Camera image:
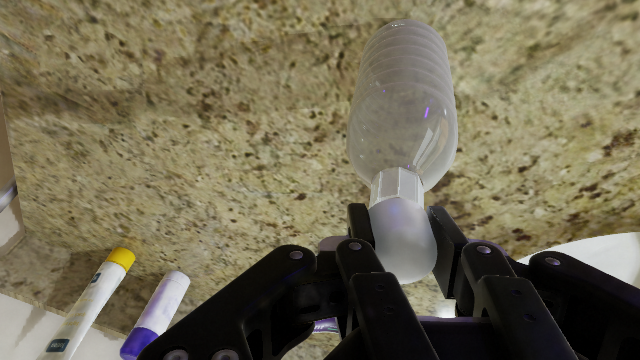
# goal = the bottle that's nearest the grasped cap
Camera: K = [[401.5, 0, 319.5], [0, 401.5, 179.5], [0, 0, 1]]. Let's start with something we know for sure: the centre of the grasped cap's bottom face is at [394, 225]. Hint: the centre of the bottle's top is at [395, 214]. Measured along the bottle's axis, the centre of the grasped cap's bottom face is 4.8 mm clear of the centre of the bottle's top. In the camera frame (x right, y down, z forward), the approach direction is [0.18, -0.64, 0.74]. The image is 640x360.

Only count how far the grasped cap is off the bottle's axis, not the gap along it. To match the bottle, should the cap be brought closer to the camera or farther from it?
Closer
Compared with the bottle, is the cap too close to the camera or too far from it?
Too far
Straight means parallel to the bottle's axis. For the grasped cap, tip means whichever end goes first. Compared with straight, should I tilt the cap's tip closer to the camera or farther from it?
Closer to the camera.
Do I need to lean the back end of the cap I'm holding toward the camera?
No.
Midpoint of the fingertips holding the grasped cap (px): [393, 223]
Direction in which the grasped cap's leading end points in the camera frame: [0.01, -0.52, 0.85]
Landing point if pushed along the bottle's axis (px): [394, 217]
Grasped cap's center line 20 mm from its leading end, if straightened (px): [392, 263]
